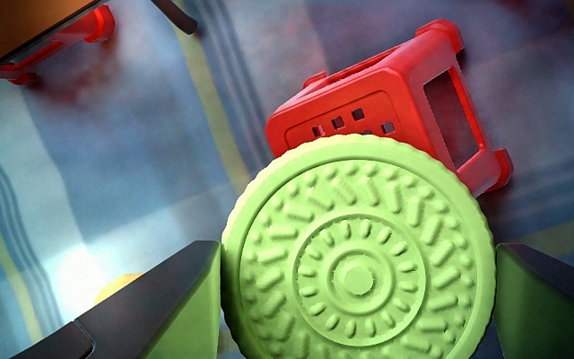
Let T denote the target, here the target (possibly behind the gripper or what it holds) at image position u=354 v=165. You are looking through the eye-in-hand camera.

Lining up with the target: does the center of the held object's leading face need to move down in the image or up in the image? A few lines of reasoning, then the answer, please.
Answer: Leading end at [354, 269], target at [354, 165]
Gap along the axis ≈ 11.1 mm
Pushed straight on, it lands at [371, 247]
Its miss has a component of 80.1 px down in the image
Scale that way ≈ 5.39 px/mm
Offset = 80.1 / 5.39 = 14.9 mm
Answer: up
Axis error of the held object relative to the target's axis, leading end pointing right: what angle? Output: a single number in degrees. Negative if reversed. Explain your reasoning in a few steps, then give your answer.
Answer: Leading end at [354, 269]
10 mm back along its center line: [360, 284]
If it were straight, that would be at [335, 291]
The difference has a component of 23.4 px right
At about 6.41 px/mm, that's 23.4 / 6.41 = 3.7 mm
Its rear end leans asin(3.7 / 10) = 22° that way, so its leading end points left
Answer: -22
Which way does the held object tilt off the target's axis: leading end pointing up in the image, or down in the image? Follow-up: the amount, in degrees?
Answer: down, 8°
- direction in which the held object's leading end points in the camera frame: [0.00, -0.10, 0.99]
